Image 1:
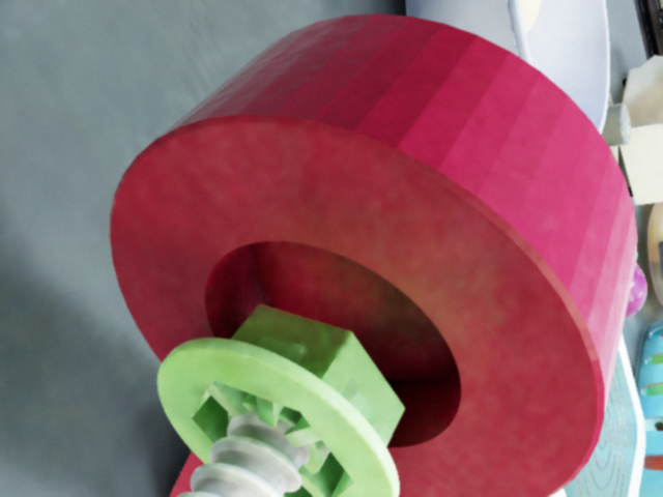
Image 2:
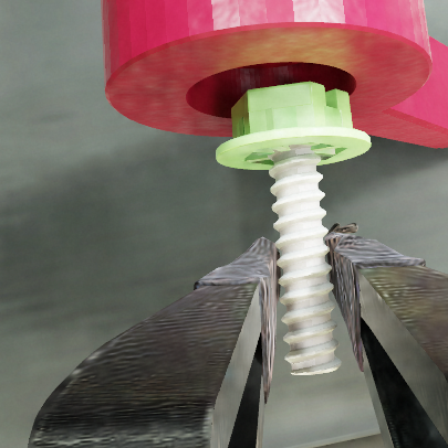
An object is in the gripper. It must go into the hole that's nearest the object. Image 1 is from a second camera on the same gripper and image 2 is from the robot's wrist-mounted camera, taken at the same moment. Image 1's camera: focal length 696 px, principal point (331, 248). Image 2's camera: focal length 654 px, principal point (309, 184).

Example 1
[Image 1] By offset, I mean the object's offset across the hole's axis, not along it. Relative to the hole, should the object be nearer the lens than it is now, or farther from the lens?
Nearer

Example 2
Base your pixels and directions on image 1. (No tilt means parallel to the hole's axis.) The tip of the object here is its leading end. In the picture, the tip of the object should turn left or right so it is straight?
left

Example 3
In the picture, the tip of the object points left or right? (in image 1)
right
